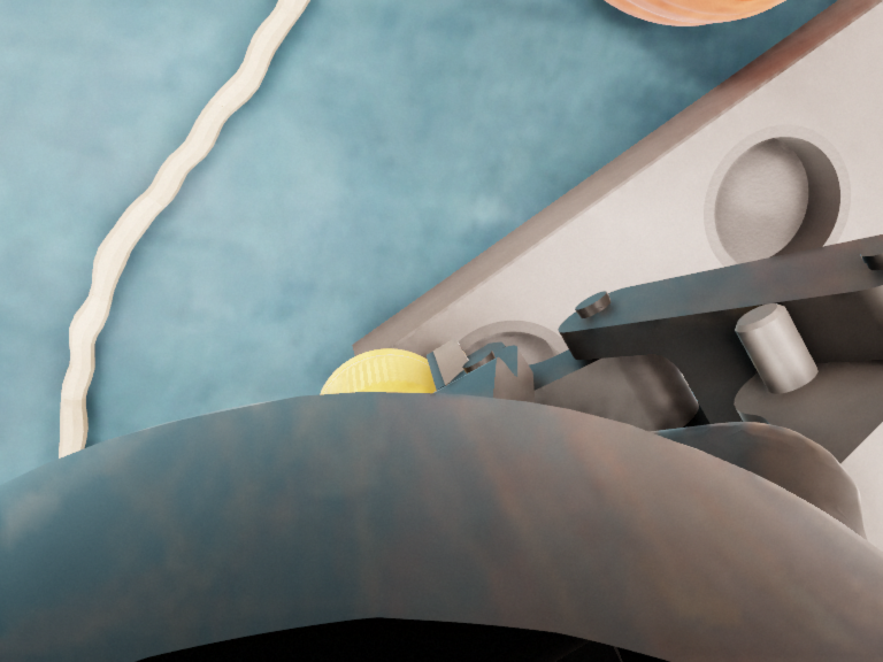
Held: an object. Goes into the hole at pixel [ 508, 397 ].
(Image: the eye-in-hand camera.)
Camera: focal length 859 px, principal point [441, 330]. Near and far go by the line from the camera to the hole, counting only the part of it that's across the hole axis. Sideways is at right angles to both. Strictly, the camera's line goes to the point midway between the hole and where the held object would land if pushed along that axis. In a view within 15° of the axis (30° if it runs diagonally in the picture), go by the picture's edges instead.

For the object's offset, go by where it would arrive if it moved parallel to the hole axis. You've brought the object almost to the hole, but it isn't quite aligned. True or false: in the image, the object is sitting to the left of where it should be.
True
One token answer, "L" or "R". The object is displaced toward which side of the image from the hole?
L
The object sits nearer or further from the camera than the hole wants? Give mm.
Nearer, 13 mm.
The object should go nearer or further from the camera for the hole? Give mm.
Further, 13 mm.
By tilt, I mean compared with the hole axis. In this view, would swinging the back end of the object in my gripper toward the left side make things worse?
Yes
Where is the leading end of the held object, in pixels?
[387, 417]
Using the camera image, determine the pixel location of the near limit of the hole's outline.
[478, 340]
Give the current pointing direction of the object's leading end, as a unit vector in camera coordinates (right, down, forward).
[-0.12, -0.26, 0.96]
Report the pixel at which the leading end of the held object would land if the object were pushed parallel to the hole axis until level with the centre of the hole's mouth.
[382, 401]
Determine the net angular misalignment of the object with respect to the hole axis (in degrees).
3 degrees
